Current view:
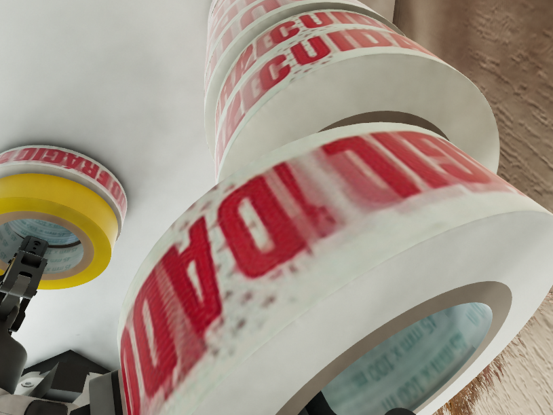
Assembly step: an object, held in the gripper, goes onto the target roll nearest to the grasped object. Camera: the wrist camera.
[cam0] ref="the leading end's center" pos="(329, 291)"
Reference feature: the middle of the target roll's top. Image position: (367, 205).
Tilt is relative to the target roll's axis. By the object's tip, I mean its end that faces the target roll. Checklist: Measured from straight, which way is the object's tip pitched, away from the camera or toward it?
The tip is pitched 7° toward the camera.
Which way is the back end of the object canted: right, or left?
It's canted right.
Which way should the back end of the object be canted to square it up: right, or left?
It should be canted left.
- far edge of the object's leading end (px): (362, 352)
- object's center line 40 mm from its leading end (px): (388, 382)
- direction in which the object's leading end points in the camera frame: [-0.49, -0.60, 0.63]
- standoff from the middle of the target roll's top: 44 mm
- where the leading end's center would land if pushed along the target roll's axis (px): (306, 219)
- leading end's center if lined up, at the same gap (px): (402, 271)
